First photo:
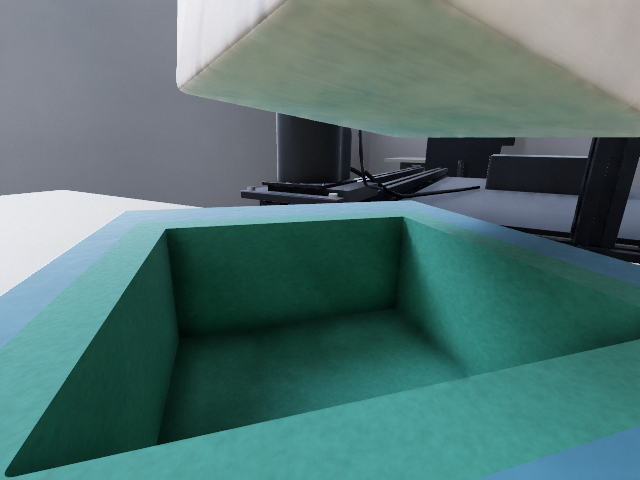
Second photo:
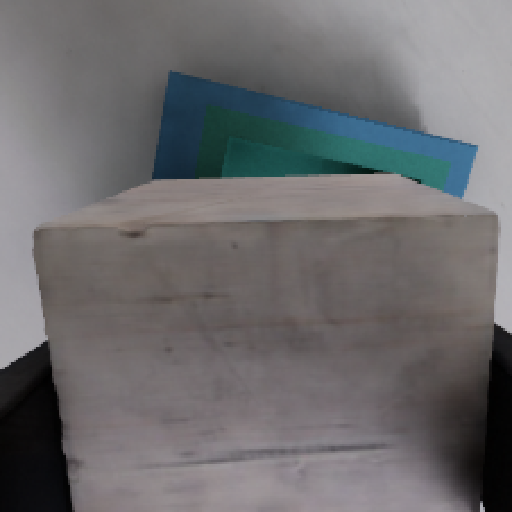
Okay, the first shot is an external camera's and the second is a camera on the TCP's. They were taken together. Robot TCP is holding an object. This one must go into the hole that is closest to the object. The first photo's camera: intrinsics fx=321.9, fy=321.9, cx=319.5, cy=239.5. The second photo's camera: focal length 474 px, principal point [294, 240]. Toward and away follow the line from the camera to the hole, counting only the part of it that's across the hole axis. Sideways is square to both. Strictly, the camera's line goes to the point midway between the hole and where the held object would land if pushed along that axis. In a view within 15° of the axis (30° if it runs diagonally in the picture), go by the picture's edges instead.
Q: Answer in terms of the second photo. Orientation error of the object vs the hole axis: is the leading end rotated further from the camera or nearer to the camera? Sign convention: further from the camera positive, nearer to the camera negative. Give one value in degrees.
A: 4
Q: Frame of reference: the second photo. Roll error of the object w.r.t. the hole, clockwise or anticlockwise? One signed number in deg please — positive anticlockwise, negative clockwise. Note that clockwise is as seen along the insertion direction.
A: 14
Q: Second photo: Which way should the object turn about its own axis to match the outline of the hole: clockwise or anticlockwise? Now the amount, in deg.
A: 14° clockwise
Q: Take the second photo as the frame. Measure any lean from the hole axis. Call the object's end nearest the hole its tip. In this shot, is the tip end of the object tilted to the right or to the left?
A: It's tilted to the right.
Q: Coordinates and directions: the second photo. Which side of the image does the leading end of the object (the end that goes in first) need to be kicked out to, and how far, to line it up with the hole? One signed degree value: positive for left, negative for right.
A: 6°
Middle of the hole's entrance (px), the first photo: [336, 260]
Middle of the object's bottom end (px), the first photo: [389, 112]
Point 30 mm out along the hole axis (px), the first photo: [340, 118]
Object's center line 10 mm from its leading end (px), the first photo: [397, 64]
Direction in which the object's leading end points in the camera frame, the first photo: [-0.12, 0.97, 0.23]
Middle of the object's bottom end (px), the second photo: [279, 288]
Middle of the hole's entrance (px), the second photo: [307, 254]
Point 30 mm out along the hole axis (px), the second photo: [321, 276]
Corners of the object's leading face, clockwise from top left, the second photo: [154, 179], [395, 172], [390, 385], [174, 393]
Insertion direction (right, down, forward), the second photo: [-0.14, -0.23, 0.96]
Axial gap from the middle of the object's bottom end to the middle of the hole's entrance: 32 mm
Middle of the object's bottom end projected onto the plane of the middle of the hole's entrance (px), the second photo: [270, 262]
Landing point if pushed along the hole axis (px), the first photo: [380, 247]
